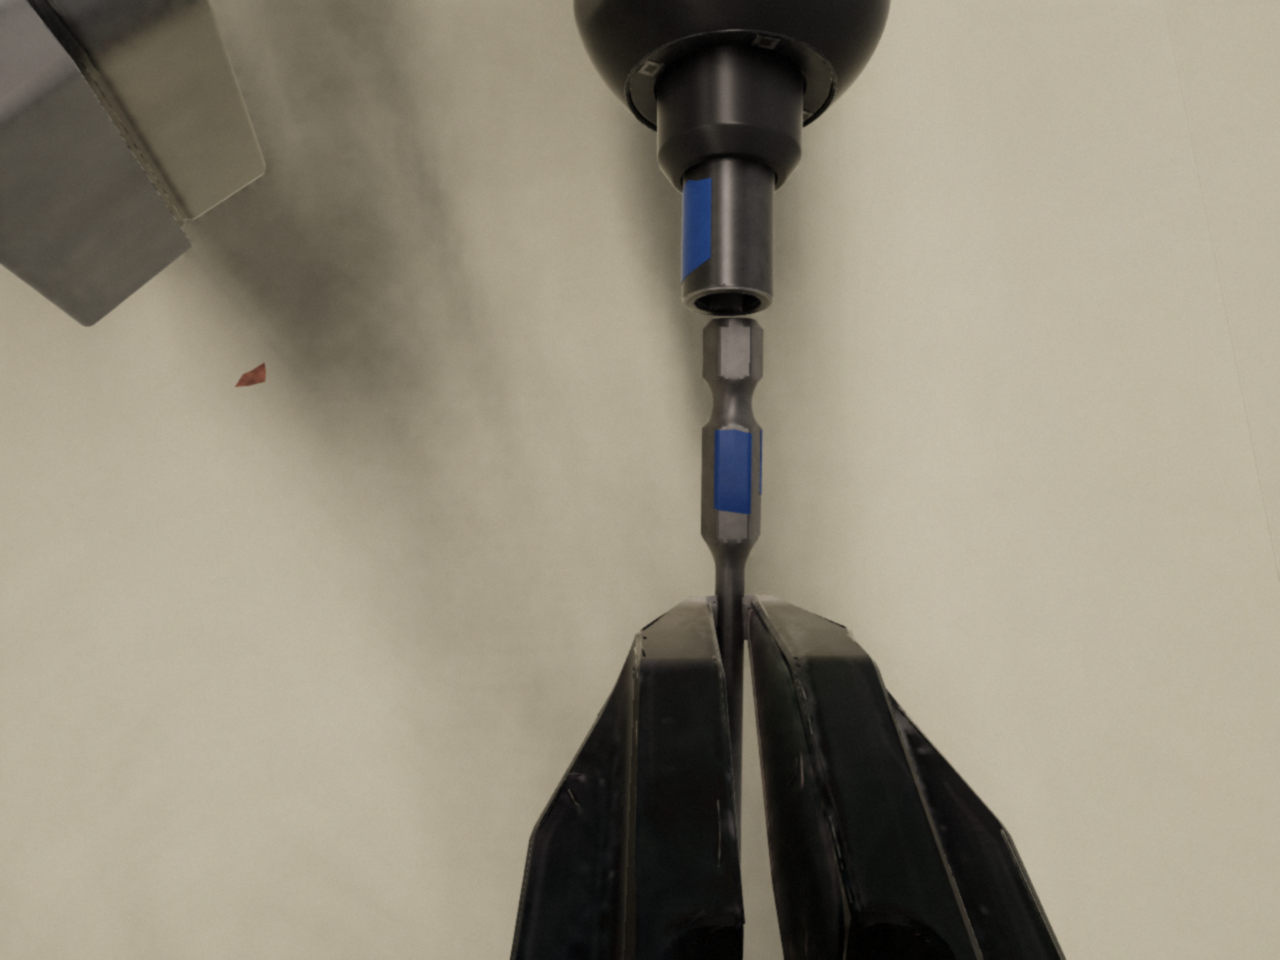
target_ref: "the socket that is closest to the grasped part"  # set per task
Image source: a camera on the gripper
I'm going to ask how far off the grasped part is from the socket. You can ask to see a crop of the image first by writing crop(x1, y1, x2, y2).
crop(580, 210, 910, 540)
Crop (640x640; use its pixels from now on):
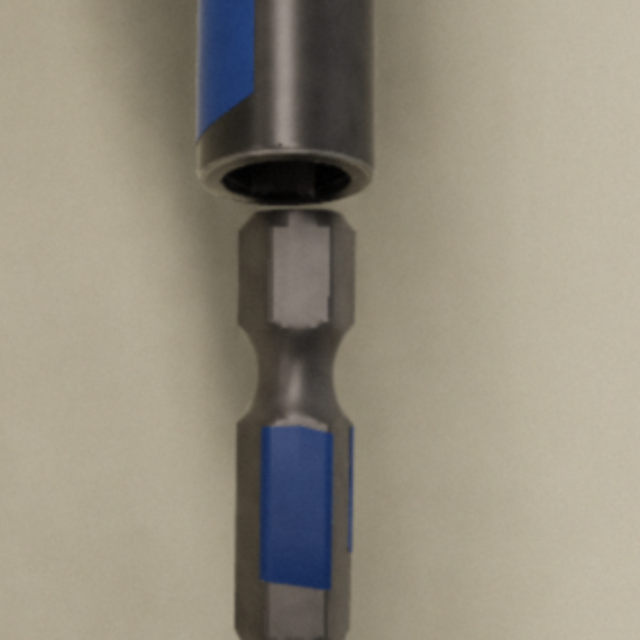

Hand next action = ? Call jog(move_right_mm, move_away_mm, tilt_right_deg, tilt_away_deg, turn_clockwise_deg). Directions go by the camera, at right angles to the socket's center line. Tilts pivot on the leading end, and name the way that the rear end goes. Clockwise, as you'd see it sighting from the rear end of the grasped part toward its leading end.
jog(-0.6, -4.8, 0, -11, 0)
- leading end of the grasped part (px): (297, 212)
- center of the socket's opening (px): (286, 180)
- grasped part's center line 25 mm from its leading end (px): (292, 622)
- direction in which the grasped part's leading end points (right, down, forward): [0.00, -1.00, -0.08]
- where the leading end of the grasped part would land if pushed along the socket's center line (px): (297, 205)
